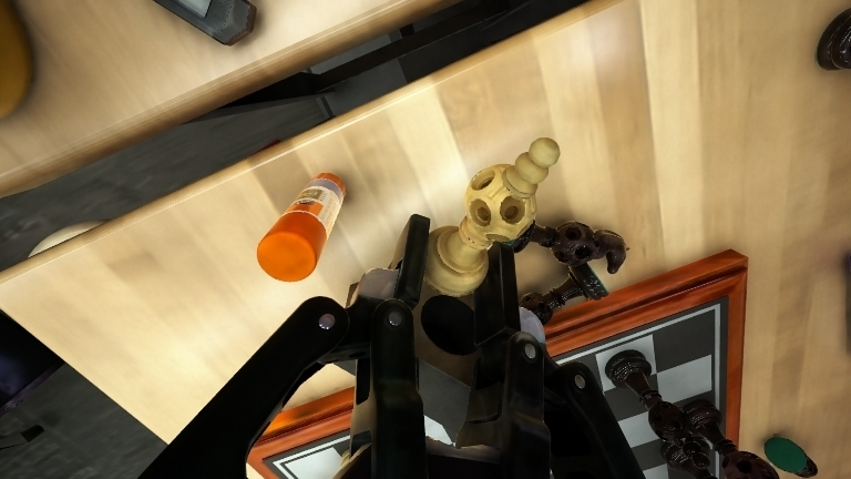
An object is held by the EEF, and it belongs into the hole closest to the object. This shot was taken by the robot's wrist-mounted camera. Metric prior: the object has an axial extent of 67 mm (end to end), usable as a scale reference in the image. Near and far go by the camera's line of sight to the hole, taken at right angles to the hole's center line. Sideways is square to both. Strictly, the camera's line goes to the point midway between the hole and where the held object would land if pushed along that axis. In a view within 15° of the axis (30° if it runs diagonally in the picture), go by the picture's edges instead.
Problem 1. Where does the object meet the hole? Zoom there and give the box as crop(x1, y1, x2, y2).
crop(230, 0, 640, 410)
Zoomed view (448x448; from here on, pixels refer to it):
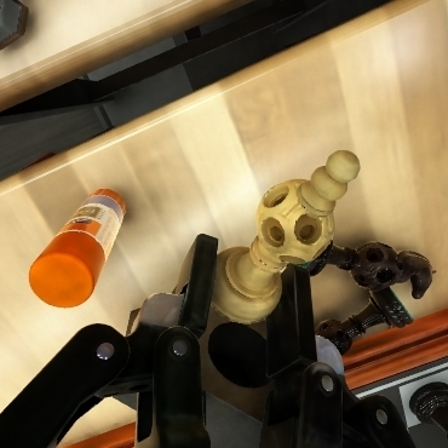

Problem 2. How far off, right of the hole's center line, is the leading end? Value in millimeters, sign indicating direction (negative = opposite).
-15.2

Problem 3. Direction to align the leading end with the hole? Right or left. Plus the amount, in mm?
15.2 mm right

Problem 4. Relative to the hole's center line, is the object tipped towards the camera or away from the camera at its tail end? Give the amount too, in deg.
16.6° towards

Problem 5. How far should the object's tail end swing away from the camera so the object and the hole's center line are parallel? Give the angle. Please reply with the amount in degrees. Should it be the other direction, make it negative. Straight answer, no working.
+16.6
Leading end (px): [239, 287]
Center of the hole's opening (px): [242, 353]
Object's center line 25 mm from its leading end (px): [267, 252]
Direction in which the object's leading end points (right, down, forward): [-0.30, 0.50, 0.81]
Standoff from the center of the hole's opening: 27.8 mm
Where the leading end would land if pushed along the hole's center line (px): [211, 332]
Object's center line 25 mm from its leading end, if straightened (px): [270, 237]
